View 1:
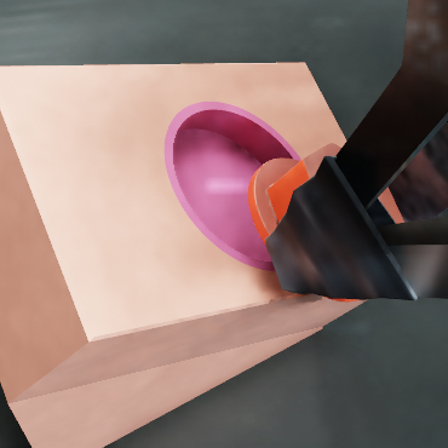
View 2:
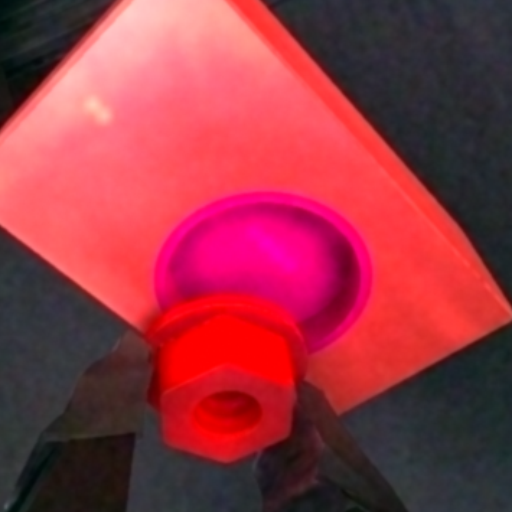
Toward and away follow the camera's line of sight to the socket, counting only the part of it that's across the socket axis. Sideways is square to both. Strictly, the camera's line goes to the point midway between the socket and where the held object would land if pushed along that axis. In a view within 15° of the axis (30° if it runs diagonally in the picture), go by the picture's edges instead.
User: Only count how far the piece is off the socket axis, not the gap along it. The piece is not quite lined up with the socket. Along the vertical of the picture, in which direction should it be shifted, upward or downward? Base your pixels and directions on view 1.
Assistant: Upward
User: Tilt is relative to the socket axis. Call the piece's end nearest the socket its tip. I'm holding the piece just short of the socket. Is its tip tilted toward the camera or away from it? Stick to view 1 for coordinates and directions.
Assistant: Toward the camera.
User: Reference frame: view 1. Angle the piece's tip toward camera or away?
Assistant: away
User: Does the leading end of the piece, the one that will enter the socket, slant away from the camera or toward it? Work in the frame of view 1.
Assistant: toward
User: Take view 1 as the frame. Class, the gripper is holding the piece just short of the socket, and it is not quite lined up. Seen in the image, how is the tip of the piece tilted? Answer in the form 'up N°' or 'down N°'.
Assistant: down 3°
